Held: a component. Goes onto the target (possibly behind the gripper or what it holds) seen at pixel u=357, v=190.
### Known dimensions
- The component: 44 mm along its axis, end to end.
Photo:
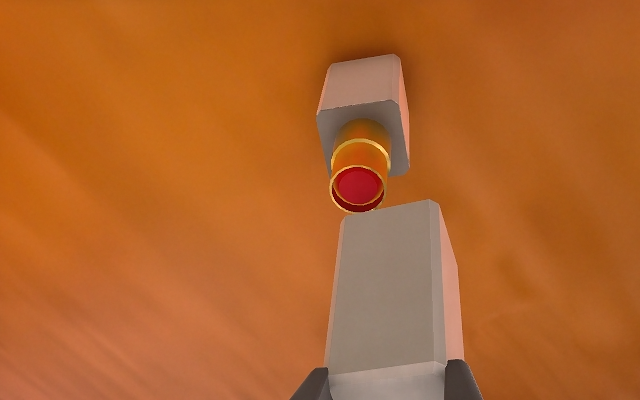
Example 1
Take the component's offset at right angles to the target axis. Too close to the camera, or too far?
Too far.
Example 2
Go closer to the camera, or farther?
Closer.
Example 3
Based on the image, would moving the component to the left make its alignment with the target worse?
No
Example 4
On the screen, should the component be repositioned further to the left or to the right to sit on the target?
It should be repositioned further to the left.
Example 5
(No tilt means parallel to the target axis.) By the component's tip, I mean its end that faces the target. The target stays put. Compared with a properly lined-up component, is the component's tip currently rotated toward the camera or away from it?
The tip is rotated 6° toward the camera.
